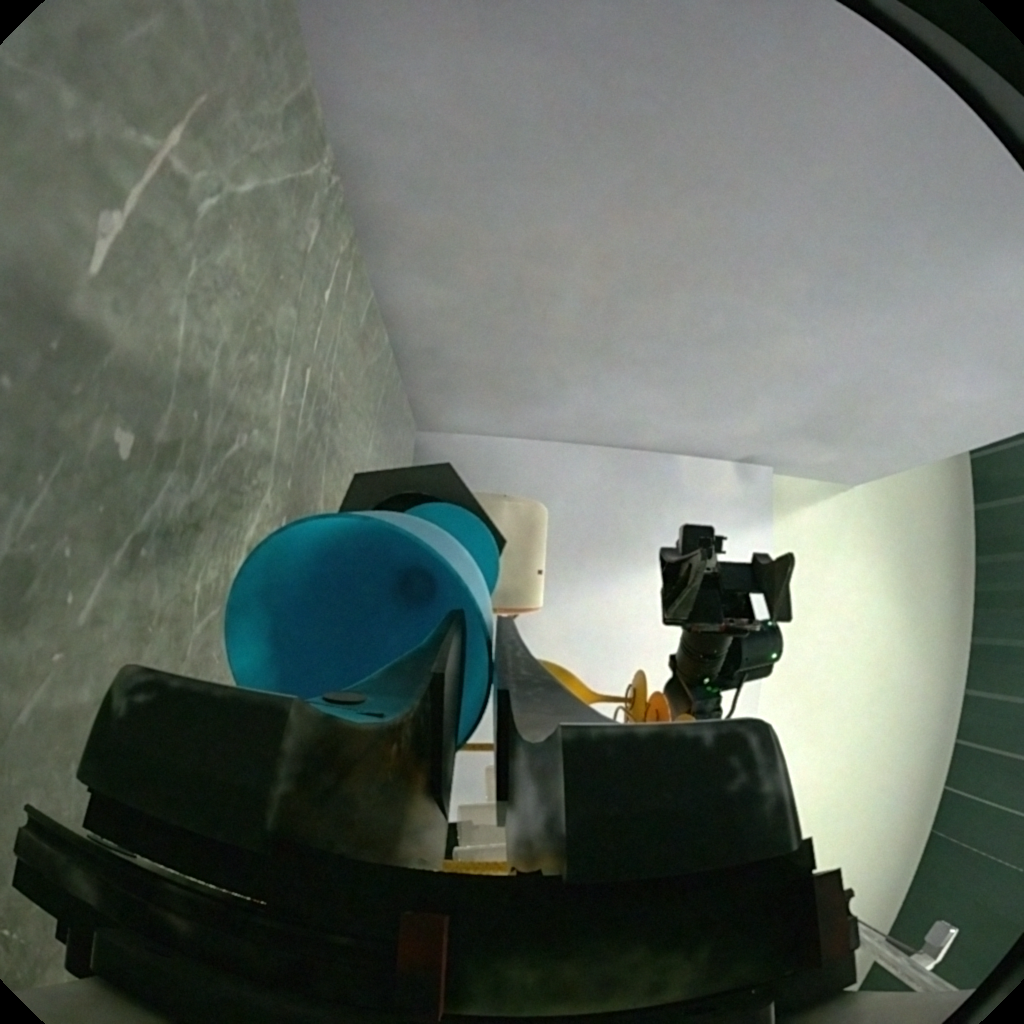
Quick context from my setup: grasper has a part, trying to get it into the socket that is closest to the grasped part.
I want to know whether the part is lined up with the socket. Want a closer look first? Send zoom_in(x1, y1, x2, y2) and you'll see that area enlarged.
zoom_in(290, 440, 620, 770)
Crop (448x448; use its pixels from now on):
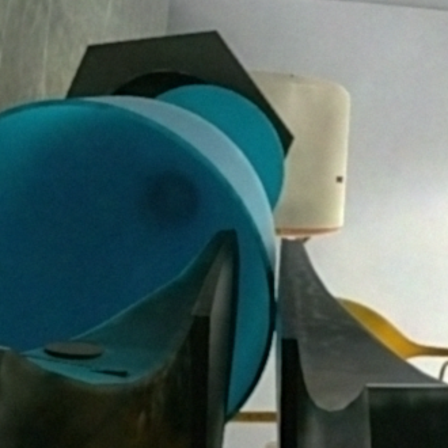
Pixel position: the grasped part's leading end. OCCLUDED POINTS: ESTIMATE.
(200, 169)
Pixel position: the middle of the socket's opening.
(162, 151)
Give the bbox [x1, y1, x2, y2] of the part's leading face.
[120, 85, 284, 249]
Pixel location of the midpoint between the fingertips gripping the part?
(258, 225)
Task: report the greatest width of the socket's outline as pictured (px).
164 px
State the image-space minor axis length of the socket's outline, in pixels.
160 px
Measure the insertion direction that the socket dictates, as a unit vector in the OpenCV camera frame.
[-0.07, 0.04, 1.00]
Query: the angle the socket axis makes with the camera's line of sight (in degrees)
8°
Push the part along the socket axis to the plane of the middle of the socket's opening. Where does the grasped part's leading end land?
(202, 167)
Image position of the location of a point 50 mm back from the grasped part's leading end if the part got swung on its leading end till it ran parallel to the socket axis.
(190, 178)
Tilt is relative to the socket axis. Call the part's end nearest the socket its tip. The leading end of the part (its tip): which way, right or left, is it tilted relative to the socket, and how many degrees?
Right, 5°
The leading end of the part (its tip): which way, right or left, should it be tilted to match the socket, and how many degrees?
Left, 5°
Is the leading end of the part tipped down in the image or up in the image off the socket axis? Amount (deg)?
Up, 6°
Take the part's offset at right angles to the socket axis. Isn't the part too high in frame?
No
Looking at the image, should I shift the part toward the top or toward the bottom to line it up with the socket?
Shift it toward the top of the image.
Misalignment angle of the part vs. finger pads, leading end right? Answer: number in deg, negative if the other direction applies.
2
